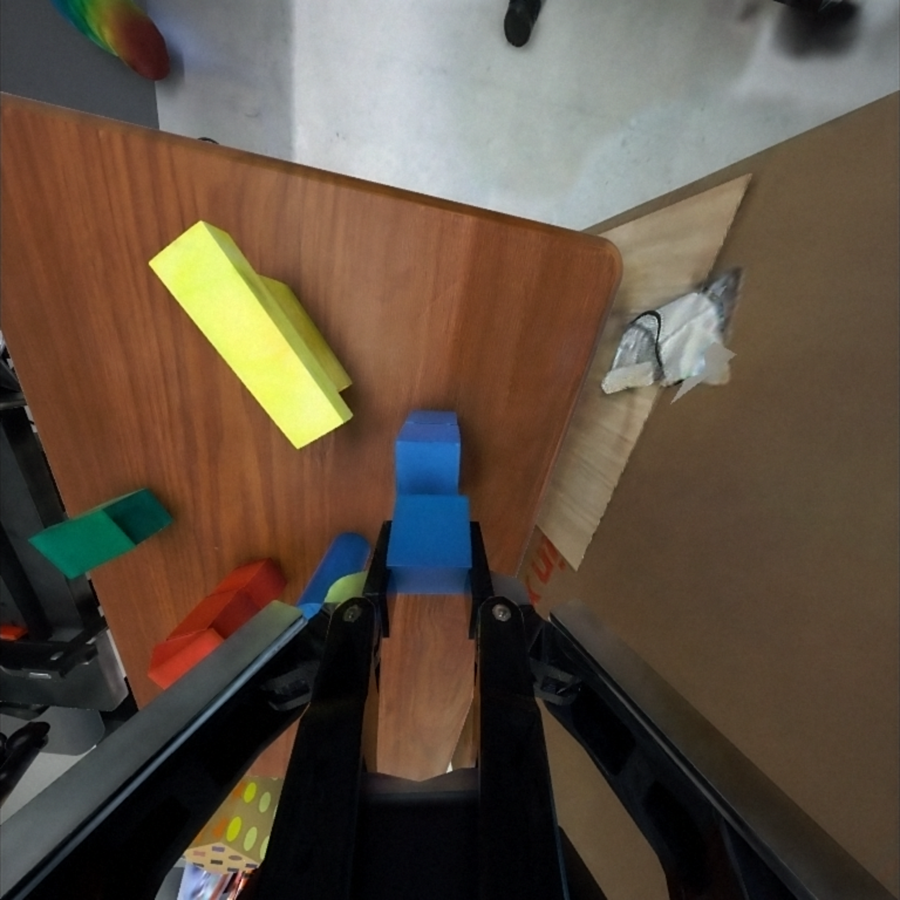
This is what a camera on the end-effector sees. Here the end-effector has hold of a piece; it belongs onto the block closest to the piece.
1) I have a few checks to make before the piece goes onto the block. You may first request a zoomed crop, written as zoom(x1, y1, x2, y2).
zoom(310, 340, 580, 610)
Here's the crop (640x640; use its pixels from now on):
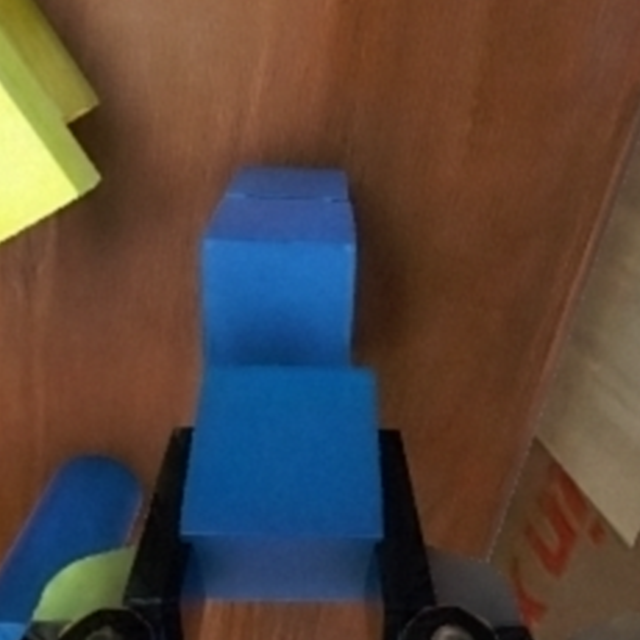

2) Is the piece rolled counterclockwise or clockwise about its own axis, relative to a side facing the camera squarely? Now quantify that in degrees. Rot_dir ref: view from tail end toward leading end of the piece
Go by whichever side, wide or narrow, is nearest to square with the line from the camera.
1° counterclockwise

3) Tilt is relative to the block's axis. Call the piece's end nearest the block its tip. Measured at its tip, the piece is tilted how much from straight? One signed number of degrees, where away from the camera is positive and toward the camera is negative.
-25°

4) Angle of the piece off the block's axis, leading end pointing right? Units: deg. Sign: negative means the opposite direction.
-3

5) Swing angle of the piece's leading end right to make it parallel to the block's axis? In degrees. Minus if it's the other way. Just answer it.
3

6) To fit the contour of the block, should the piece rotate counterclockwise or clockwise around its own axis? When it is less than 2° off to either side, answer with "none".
none

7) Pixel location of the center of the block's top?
(276, 381)

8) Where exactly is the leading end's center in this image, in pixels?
(288, 409)

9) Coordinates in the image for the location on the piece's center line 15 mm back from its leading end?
(286, 487)

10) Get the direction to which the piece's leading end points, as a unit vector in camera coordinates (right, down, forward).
[-0.01, -0.72, 0.69]

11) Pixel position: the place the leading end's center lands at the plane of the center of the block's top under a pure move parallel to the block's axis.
(291, 379)
